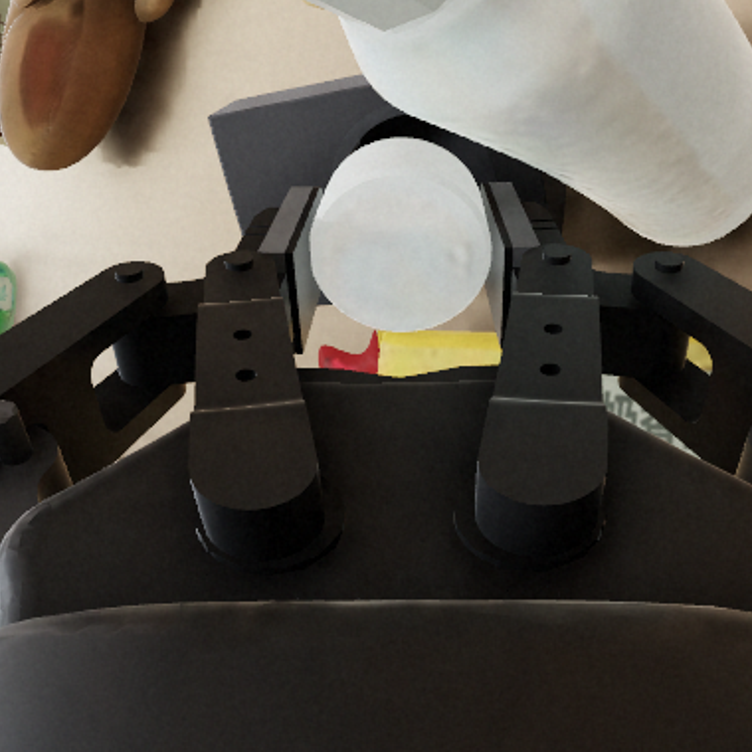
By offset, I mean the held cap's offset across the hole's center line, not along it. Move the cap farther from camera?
No
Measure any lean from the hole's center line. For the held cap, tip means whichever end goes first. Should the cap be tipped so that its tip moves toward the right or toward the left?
Its tip should move toward the right.
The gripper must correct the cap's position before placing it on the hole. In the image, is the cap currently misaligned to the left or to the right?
To the left
